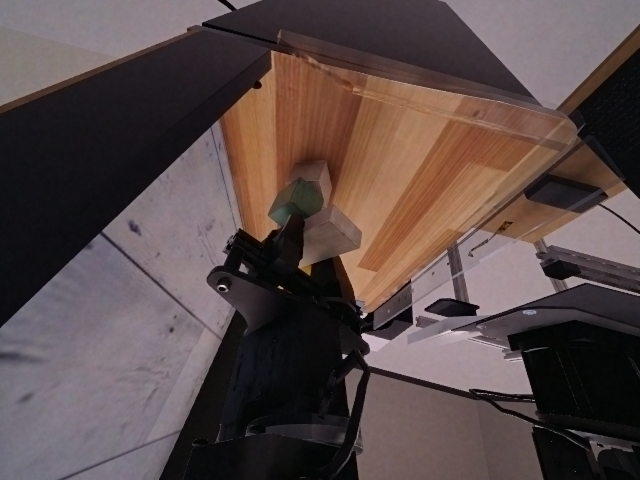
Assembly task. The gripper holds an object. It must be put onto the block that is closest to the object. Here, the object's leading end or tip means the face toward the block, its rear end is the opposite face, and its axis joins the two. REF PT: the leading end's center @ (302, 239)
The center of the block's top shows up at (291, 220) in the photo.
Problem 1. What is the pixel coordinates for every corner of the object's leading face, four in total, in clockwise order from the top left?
(256, 245), (334, 203), (362, 231), (282, 262)

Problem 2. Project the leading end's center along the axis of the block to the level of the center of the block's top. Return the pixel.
(306, 228)

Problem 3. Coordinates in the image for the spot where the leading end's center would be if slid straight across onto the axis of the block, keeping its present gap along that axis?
(287, 231)

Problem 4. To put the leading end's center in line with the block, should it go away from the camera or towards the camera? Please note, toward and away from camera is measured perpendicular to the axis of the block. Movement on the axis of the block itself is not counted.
Towards

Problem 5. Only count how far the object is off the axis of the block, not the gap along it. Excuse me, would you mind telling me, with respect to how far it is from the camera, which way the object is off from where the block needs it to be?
Too far from the camera

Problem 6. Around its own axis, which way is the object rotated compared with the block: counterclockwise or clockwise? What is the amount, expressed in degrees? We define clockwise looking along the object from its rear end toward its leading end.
Counterclockwise, 1°

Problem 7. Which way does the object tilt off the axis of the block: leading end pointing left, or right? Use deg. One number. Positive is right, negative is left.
1
